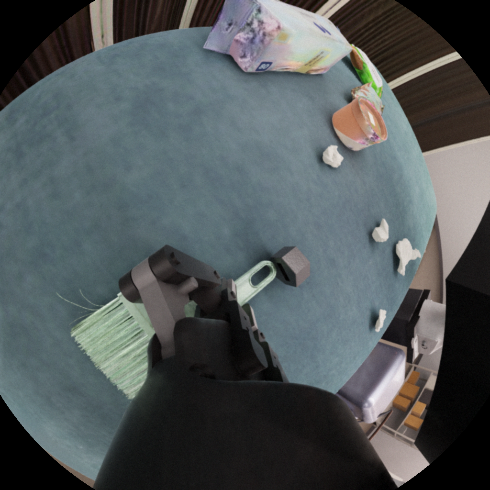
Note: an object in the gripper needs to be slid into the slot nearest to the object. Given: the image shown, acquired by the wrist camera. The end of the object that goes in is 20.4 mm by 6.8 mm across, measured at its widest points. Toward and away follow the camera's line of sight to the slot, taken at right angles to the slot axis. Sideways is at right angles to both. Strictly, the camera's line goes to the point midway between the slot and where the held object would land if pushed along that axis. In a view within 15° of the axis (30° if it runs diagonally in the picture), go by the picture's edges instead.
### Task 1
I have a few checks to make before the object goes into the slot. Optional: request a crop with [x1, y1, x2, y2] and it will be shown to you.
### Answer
[220, 210, 320, 310]
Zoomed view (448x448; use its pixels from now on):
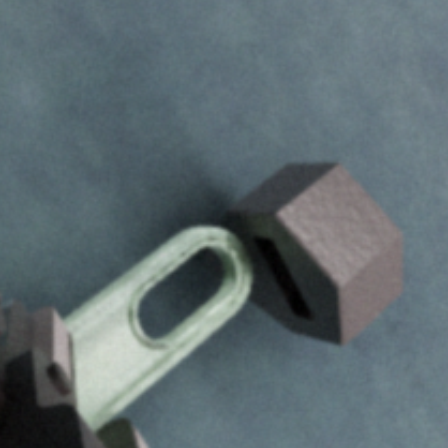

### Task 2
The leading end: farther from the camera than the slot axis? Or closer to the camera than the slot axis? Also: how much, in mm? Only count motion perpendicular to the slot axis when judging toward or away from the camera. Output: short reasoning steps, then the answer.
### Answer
Leading end at (239, 246), slot at (283, 278)
Gap along the axis ≈ 1.6 mm
Pushed straight in, it lands at (244, 242)
Its miss has a component of 8.5 px farther from the camera
Scale that way ≈ 1.89 px/mm
Offset = 8.5 / 1.89 = 4.5 mm
Final answer: Farther, 4.5 mm

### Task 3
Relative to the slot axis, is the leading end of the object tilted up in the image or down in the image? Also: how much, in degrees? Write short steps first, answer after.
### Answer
Leading end at (239, 246)
30 mm back along its center line: (133, 331)
If it were straight, that would be at (131, 329)
The difference has a component of 3.7 px down in the image
At about 4.89 px/mm, that's 3.7 / 4.89 = 0.8 mm
Its rear end leans asin(0.8 / 30) = 2° that way, so its leading end points up in the image
Final answer: Up, 2°

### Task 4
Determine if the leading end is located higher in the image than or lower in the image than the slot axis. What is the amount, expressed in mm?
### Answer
Higher, 11.2 mm

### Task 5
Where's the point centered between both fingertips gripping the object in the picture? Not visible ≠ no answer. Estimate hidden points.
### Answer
(52, 414)

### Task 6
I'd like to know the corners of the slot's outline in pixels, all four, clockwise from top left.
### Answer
(252, 236), (271, 238), (314, 320), (294, 315)

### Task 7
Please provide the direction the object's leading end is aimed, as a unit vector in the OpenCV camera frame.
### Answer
[0.76, -0.54, 0.36]

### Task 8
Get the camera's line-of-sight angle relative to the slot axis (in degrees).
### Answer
66°
